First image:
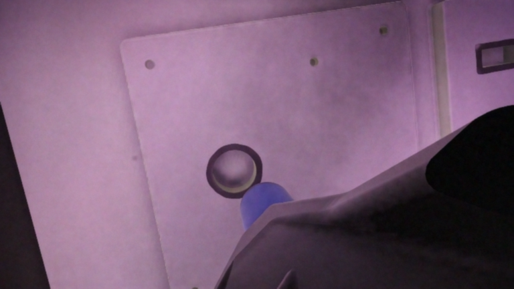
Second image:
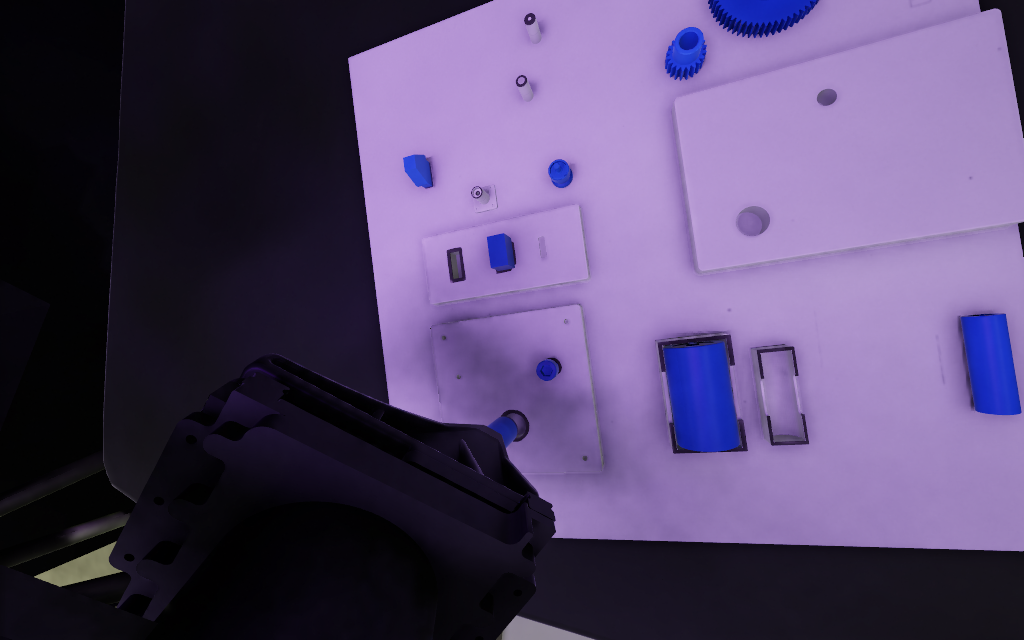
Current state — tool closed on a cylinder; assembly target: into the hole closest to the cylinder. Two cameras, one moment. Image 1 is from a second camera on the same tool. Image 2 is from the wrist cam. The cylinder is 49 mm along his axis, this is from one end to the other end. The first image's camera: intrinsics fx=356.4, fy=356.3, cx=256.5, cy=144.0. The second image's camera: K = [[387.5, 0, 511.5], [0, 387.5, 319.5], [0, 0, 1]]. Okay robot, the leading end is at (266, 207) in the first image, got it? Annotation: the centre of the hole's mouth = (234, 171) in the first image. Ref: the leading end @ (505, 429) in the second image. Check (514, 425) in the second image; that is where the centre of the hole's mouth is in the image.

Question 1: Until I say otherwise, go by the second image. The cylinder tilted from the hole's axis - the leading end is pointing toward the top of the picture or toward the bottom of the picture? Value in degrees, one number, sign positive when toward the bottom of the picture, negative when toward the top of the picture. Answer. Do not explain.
-1
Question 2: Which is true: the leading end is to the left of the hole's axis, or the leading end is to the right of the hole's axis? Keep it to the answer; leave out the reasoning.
Right
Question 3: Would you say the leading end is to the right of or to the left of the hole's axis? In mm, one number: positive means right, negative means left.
4.3
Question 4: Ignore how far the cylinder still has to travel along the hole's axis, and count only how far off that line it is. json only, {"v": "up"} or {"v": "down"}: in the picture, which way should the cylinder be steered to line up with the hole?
{"v": "down"}
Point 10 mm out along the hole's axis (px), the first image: (236, 177)
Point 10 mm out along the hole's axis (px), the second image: (509, 429)
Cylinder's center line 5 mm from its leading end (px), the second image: (502, 431)
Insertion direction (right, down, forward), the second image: [0.29, -0.01, 0.96]
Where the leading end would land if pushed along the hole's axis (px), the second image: (520, 415)
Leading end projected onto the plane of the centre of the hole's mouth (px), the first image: (252, 181)
